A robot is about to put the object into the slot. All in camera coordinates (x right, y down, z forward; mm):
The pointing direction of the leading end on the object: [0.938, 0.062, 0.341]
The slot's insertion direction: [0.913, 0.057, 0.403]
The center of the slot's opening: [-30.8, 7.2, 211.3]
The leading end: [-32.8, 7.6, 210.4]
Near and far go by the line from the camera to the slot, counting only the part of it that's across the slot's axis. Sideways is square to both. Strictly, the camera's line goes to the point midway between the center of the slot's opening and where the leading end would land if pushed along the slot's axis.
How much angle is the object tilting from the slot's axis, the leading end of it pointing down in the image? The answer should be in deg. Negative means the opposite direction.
0

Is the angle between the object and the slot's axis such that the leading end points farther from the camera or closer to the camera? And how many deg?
closer, 4°

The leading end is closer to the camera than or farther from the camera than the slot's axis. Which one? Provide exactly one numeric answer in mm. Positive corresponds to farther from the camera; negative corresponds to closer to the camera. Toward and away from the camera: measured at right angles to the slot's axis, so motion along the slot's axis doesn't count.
0.0

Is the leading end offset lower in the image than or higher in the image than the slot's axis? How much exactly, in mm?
lower, 0.5 mm
